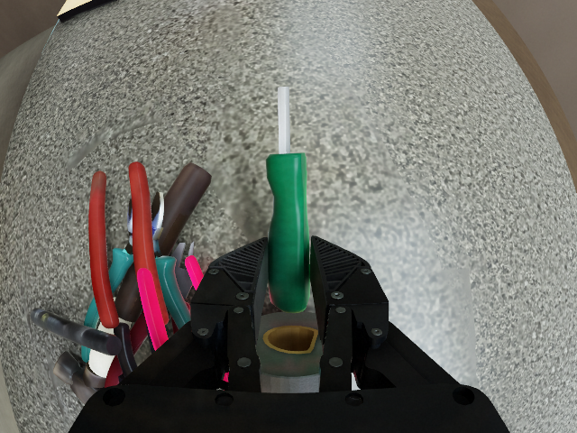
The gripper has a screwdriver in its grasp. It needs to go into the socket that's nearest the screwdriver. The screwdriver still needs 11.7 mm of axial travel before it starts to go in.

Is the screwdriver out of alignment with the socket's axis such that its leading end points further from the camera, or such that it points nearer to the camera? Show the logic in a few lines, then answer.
If it were straight, the screwdriver would be seen about 63° from end-on
It's seen about 58° from end-on
Its back end leans 63 - 58 = 5° nearer to the camera, so its leading end points further from the camera
So: further
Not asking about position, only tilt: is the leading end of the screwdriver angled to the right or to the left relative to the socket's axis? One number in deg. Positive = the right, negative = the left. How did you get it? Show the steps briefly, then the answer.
Leading end at (292, 308)
50 mm back along its center line: (289, 233)
If it were straight, that would be at (291, 231)
The difference has a component of 1.5 px to the left
At about 1.74 px/mm, that's 1.5 / 1.74 = 0.9 mm
Its back end leans asin(0.9 / 50) = 1° that way, so its leading end points to the right
So: 1
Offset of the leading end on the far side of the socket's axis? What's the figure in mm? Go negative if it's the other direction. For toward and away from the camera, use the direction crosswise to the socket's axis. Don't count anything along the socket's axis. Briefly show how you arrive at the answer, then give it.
Leading end at (292, 308), socket at (292, 338)
Gap along the axis ≈ 11.7 mm
Pushed straight in, it lands at (292, 324)
Its miss has a component of 13.8 px further from the camera
Scale that way ≈ 0.82 px/mm
Offset = 13.8 / 0.82 = 16.8 mm
So: 16.8
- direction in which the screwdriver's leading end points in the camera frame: [0.03, 0.97, 0.24]
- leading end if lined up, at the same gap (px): (292, 321)
